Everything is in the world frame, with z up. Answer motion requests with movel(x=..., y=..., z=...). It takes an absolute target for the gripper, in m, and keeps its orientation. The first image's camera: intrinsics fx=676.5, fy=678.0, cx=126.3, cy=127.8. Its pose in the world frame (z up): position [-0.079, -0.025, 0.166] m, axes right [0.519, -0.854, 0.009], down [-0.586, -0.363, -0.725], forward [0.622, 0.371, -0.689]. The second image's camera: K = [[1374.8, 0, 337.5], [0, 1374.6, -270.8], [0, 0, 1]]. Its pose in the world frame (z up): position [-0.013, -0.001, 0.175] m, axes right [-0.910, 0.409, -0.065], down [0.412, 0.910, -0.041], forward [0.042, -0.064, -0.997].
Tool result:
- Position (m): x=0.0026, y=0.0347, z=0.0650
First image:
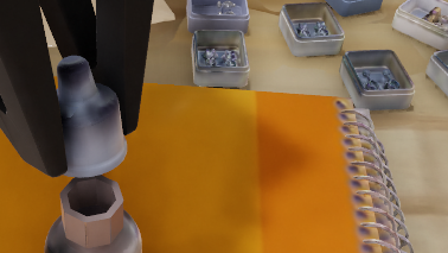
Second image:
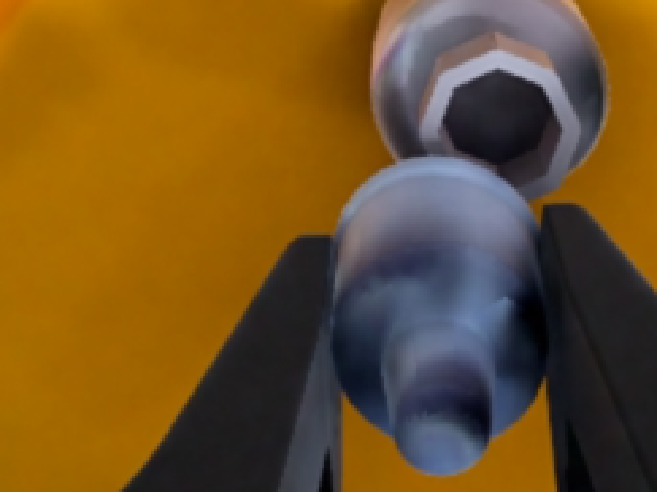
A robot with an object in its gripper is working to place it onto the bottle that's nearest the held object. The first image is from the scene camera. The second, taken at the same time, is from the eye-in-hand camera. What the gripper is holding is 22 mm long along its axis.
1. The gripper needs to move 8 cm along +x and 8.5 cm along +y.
movel(x=0.0826, y=0.1197, z=0.0650)

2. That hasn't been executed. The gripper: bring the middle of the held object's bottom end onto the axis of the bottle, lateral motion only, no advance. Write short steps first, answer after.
Now at x=0.0026, y=0.0347, z=0.0650
Move by x=-0.0082, y=-0.0065, z=0.0000
x: 0.0026 - 0.0082 = -0.0056
y: 0.0347 - 0.0065 = 0.0282
z: 0.0650 + 0.0000 = 0.0650
=> movel(x=-0.0056, y=0.0282, z=0.0650)
